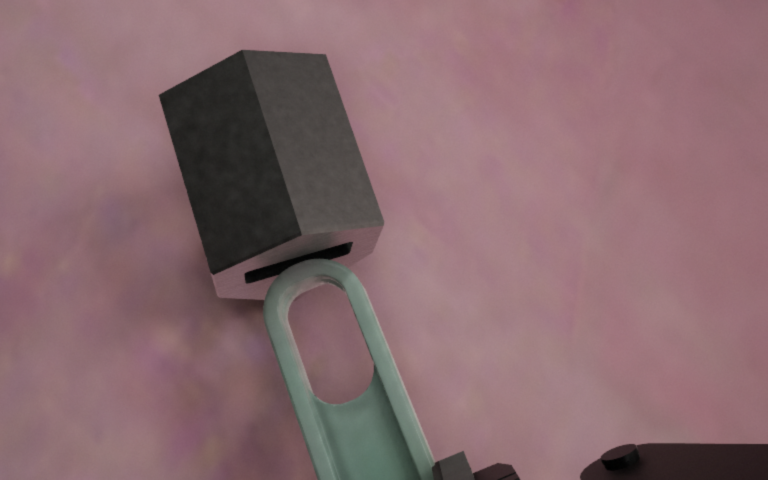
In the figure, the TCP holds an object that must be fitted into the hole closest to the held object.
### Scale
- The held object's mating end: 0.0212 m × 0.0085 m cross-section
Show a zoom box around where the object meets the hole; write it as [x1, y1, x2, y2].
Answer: [130, 90, 500, 460]
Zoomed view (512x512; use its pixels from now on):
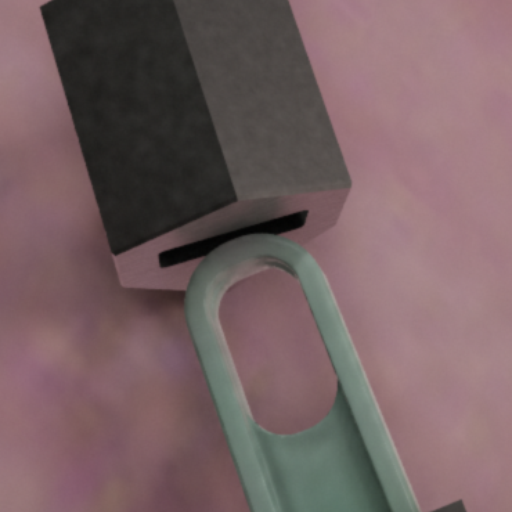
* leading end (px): (236, 244)
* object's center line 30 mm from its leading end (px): (308, 436)
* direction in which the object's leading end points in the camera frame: [-0.36, -0.89, 0.28]

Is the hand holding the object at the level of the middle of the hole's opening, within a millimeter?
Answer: yes
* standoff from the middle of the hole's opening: 0.8 mm
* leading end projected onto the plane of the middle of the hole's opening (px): (235, 240)

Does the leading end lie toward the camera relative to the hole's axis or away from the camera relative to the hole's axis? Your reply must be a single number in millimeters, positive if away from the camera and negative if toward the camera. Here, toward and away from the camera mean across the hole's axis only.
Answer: 0.7

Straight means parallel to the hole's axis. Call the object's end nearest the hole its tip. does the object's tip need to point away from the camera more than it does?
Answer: no

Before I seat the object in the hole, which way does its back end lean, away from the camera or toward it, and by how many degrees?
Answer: Toward the camera, by 3 degrees.

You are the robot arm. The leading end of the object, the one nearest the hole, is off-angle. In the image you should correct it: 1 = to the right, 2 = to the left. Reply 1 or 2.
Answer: 1

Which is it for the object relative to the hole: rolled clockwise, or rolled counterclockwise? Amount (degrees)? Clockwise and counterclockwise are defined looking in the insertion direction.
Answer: counterclockwise, 13°

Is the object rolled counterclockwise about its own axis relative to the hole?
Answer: yes
